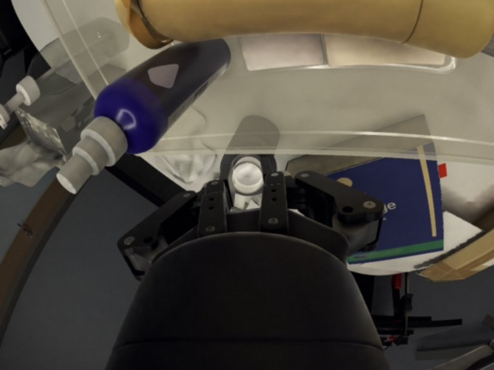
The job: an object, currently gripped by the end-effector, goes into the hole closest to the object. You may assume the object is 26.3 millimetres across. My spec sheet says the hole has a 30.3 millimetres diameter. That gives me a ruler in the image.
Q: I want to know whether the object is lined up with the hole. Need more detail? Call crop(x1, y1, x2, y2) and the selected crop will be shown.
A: crop(200, 130, 300, 230)
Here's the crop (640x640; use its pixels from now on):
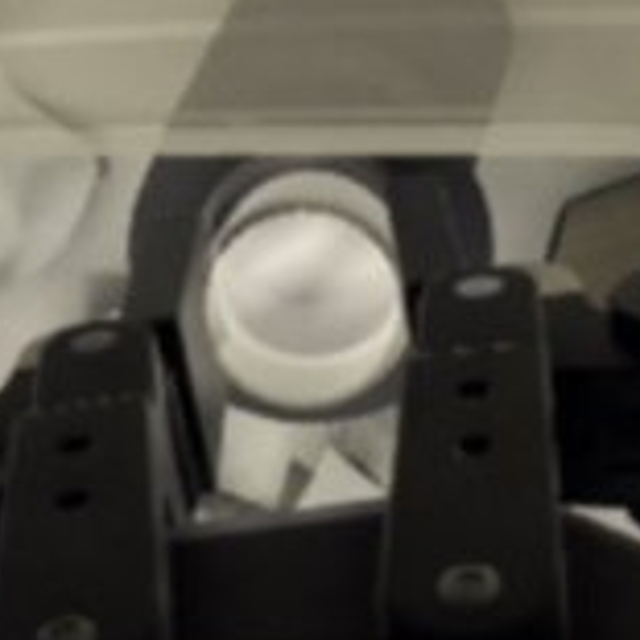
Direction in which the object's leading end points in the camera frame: [0.03, -0.18, 0.98]
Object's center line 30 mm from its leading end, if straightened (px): [313, 339]
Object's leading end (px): [311, 265]
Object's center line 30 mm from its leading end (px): [305, 295]
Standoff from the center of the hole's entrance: 4.6 mm
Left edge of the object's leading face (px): [217, 267]
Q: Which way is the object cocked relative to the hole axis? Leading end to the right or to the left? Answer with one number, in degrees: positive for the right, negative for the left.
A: 1.6
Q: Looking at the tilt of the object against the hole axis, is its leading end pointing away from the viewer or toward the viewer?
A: Away
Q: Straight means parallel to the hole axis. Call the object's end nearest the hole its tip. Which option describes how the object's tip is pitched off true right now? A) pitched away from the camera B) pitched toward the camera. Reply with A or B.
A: A
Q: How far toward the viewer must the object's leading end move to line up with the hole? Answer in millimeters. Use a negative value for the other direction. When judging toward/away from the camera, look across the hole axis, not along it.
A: -0.3
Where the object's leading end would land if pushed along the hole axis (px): [311, 255]
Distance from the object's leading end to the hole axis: 0.3 mm
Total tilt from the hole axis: 10.6°
